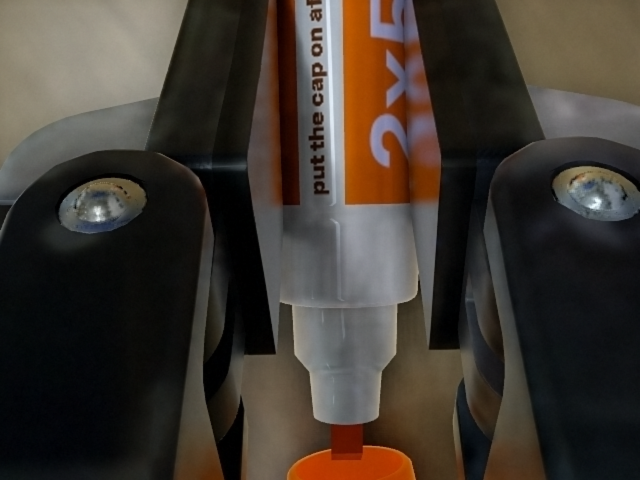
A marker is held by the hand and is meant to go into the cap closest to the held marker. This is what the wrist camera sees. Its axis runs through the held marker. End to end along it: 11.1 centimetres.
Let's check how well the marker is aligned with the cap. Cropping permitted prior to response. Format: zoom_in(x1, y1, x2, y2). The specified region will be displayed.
zoom_in(160, 180, 460, 480)
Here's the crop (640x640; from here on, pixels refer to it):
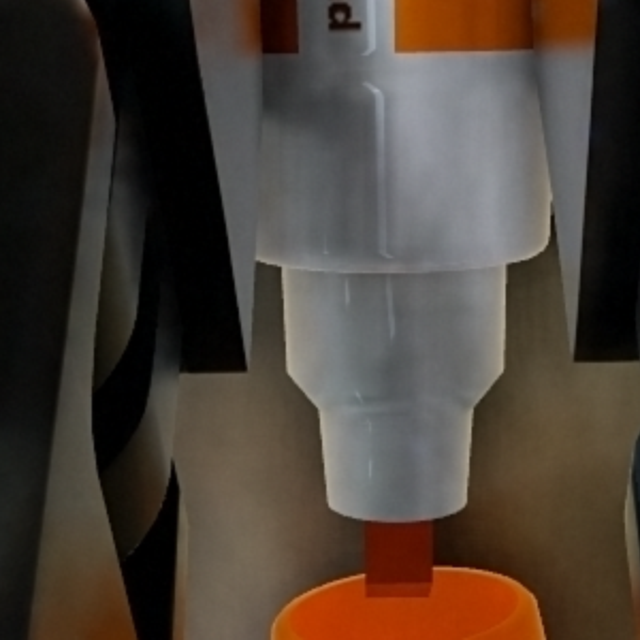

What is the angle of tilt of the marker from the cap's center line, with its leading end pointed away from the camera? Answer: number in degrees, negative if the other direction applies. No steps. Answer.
1

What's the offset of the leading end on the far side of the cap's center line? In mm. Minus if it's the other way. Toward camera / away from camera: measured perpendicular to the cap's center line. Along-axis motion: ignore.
-5.2

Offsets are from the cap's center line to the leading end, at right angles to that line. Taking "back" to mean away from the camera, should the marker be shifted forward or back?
back

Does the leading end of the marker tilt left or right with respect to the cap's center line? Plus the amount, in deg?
Left, 5 deg

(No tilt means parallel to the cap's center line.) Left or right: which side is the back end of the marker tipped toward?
Right

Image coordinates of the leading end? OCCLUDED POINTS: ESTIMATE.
[398, 607]

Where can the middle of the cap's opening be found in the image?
[403, 608]

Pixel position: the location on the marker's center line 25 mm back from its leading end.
[391, 135]

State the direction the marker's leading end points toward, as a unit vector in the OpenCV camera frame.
[0.02, 1.00, 0.06]

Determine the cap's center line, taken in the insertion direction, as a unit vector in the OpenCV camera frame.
[0.10, 0.99, 0.04]

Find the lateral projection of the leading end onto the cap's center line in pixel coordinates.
[400, 575]
